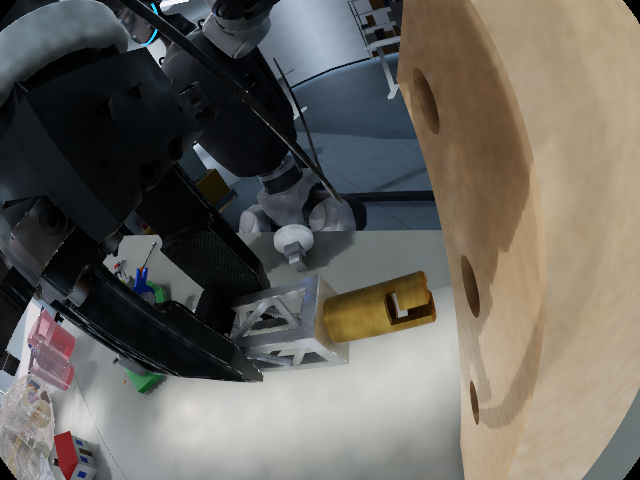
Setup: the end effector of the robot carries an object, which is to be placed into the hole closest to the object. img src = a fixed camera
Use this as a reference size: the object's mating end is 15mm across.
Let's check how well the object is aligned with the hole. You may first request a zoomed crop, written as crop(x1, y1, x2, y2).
crop(190, 130, 540, 480)
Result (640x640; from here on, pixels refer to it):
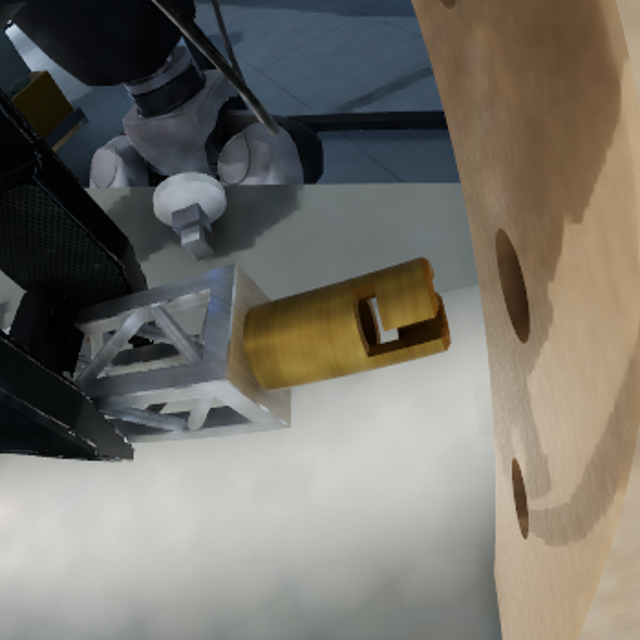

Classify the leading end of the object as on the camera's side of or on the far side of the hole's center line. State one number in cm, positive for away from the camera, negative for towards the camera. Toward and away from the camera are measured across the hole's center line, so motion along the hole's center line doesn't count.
-0.19

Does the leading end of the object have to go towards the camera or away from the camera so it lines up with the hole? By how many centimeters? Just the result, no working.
0.19 cm away

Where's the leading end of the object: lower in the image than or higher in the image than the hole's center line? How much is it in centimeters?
0.04 cm higher

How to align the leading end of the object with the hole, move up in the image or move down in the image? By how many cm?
0.04 cm down

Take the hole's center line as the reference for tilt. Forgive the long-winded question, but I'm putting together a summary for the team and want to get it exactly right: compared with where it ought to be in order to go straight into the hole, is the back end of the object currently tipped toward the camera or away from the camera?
Away

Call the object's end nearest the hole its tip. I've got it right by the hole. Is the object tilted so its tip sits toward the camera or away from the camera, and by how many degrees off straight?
Tip toward the camera, 7°

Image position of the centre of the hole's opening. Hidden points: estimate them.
(512, 286)

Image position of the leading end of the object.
(440, 302)

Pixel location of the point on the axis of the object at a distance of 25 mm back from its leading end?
(291, 341)

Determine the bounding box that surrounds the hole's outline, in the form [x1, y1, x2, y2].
[495, 228, 529, 343]

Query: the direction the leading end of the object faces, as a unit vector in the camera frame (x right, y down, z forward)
[0.86, -0.32, -0.39]

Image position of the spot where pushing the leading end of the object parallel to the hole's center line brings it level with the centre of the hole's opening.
(513, 282)
